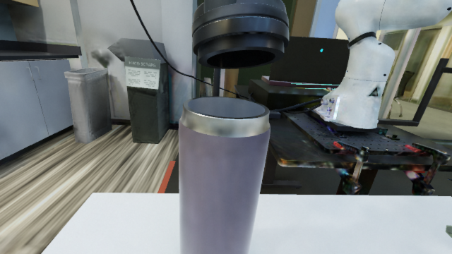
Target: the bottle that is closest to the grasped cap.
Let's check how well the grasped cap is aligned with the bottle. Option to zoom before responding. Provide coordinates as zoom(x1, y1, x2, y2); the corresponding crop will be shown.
zoom(160, 0, 330, 170)
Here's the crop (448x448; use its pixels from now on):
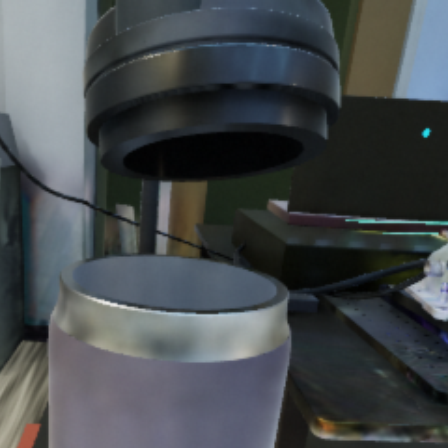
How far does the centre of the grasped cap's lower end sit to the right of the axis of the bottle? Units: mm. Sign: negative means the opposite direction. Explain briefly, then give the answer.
Lower end at (211, 158), bottle at (175, 277)
Gap along the axis ≈ 39.9 mm
Pushed straight in, it lands at (199, 281)
Its miss has a component of 24.7 px to the right
Scale that way ≈ 2.9 px/mm
Offset = 24.7 / 2.9 = 8.5 mm
Answer: +8.5
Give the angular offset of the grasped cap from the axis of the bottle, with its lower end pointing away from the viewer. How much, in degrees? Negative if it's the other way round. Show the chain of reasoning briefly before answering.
If it were straight, the grasped cap would be seen about 89° from end-on
It's seen about 103° from end-on
Its top leans 103 - 89 = 14° away from the viewer, so its lower end points toward the viewer
Answer: -14
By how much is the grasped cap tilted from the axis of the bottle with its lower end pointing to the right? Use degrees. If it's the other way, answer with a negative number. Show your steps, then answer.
Lower end at (211, 158)
30 mm back along its center line: (207, 59)
If it were straight, that would be at (222, 51)
The difference has a component of 14.3 px to the left
At about 3.33 px/mm, that's 14.3 / 3.33 = 4.3 mm
Its top leans asin(4.3 / 30) = 8° that way, so its lower end points to the right
Answer: +8
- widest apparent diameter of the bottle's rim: 206 px
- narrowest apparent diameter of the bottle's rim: 51 px
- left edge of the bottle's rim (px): (73, 268)
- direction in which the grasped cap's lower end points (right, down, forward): [0.05, 0.99, 0.10]
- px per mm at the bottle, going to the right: 2.9
